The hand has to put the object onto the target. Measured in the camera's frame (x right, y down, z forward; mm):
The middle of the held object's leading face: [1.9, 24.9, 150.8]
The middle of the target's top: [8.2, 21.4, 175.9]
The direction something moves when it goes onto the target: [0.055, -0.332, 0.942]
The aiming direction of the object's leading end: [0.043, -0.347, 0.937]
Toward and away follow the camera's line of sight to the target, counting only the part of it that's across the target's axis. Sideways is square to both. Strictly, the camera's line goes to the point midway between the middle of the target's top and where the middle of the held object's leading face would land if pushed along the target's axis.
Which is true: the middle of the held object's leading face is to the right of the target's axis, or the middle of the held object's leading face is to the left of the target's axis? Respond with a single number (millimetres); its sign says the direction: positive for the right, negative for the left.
-5.1

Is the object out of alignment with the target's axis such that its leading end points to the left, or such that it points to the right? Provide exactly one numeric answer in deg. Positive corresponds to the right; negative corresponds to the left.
-1

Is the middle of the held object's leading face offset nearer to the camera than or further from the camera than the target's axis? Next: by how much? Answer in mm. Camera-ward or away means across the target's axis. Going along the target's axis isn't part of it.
4.9 mm nearer

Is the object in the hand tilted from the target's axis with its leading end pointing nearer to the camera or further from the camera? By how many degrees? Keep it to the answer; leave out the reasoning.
1° nearer
